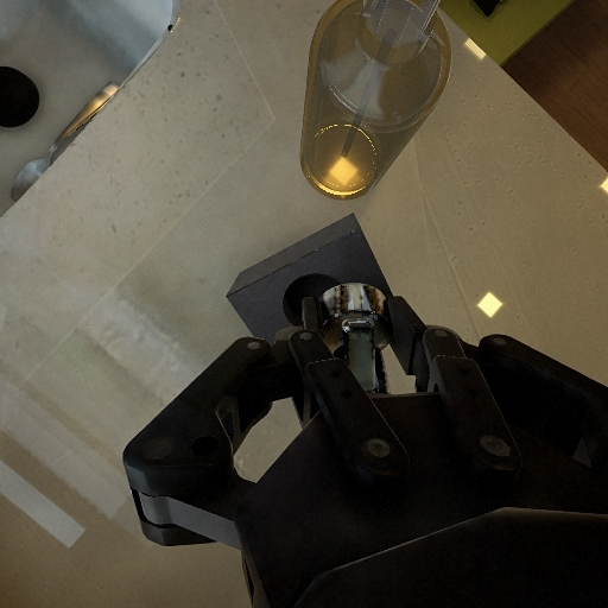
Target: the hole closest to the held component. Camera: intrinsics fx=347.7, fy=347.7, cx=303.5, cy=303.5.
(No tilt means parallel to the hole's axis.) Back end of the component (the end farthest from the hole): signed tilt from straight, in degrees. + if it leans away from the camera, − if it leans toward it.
21°
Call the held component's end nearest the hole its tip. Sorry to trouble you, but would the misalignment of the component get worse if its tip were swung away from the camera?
No
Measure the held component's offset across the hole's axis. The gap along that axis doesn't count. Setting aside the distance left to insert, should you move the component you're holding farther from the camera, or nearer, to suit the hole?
Farther
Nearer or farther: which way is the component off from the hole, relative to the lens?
Nearer
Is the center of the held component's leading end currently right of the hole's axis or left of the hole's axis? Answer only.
right
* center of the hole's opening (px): (316, 304)
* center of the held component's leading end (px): (350, 307)
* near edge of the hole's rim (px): (312, 273)
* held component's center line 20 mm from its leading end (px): (354, 339)
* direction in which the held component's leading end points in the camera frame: [0.01, -0.72, 0.69]
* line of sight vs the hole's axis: 25°
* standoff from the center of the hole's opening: 1.52 cm
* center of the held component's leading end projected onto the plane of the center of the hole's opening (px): (348, 295)
